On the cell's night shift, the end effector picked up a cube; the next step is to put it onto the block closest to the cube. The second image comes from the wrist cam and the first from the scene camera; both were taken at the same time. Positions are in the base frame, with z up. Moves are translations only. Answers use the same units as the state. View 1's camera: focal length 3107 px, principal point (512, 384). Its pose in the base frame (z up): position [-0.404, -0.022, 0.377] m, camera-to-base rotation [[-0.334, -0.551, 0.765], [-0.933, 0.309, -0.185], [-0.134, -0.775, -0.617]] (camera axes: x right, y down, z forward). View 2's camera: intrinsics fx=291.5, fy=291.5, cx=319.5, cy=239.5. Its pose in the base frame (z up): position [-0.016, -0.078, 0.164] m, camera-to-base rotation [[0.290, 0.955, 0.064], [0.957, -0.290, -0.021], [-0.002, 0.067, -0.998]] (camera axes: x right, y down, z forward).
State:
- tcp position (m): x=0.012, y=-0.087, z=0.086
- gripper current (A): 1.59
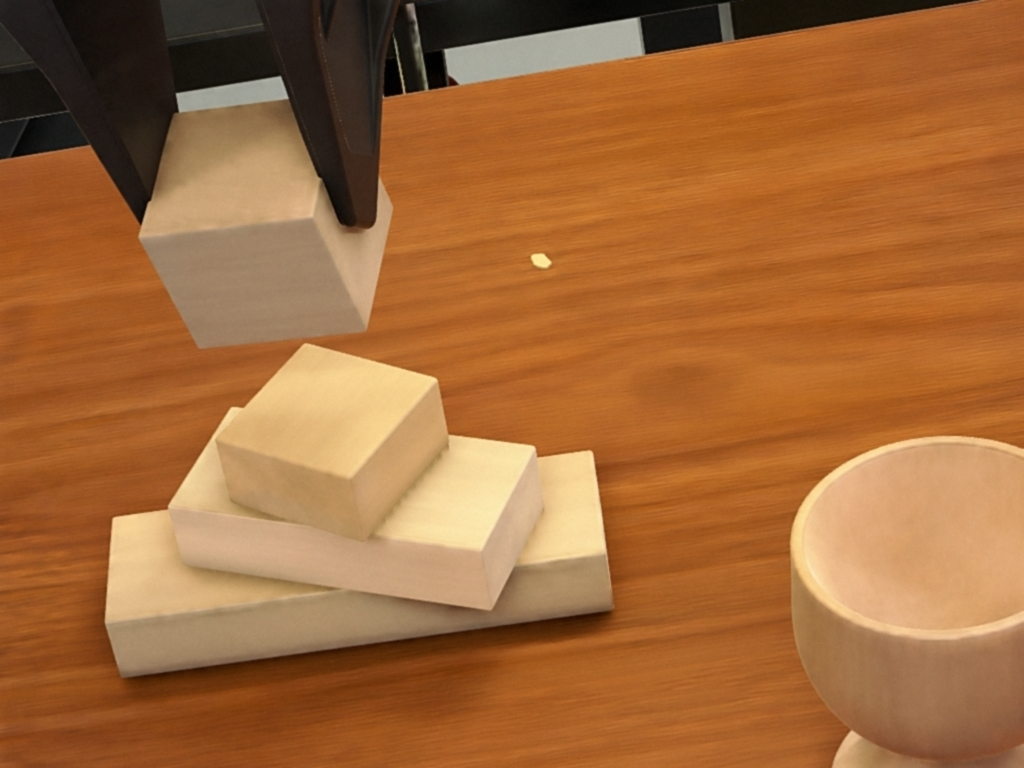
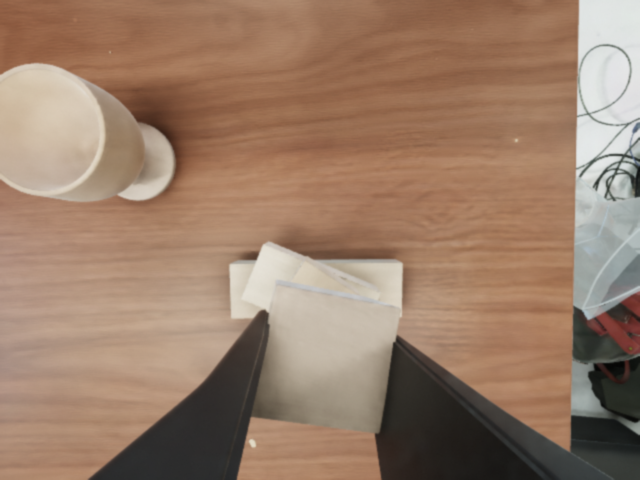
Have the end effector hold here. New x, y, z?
x=0.012, y=-0.087, z=0.086
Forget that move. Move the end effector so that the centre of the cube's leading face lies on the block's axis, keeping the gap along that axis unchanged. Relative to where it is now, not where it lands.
x=0.001, y=0.000, z=0.000
